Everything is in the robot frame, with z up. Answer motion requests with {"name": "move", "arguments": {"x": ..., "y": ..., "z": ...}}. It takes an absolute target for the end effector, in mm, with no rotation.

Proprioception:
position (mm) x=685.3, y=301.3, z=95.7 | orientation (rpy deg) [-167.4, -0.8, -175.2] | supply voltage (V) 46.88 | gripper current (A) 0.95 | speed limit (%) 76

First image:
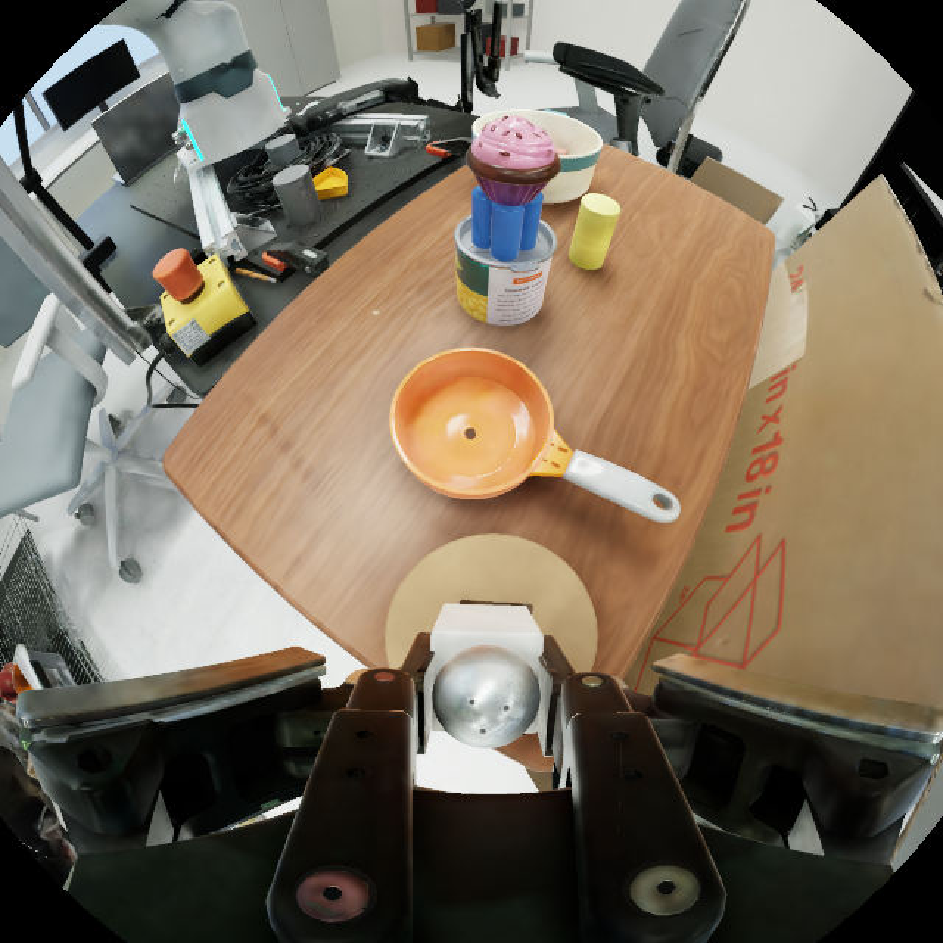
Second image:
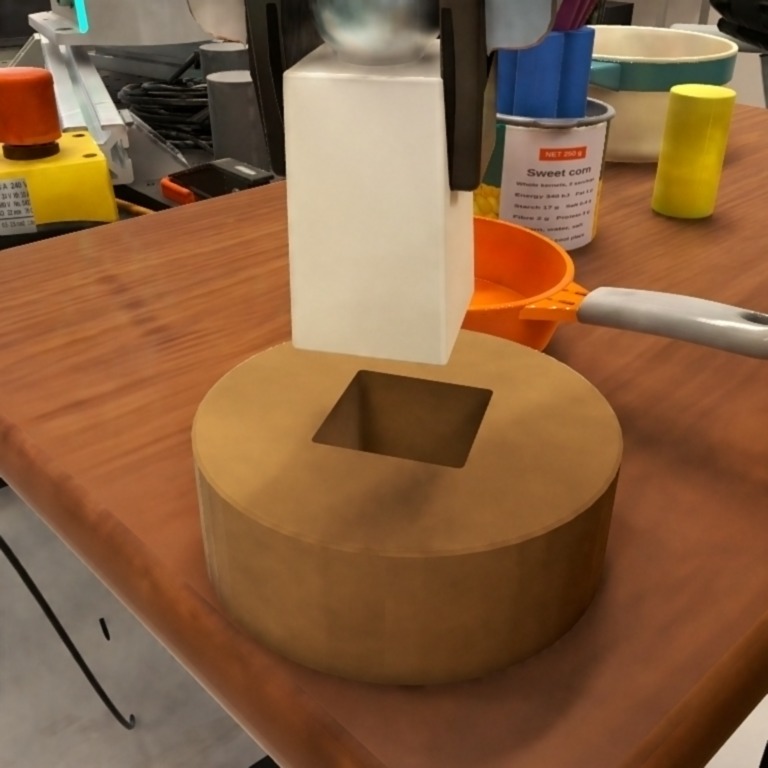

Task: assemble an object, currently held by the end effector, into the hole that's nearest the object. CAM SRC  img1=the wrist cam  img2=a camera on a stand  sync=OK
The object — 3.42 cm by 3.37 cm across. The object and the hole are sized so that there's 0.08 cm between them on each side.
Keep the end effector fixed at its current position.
{"name": "move", "arguments": {"x": 685.3, "y": 301.3, "z": 95.7}}

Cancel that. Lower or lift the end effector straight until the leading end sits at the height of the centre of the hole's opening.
{"name": "move", "arguments": {"x": 685.3, "y": 301.3, "z": 71.1}}

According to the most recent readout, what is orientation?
[-167.4, -0.8, -175.2]
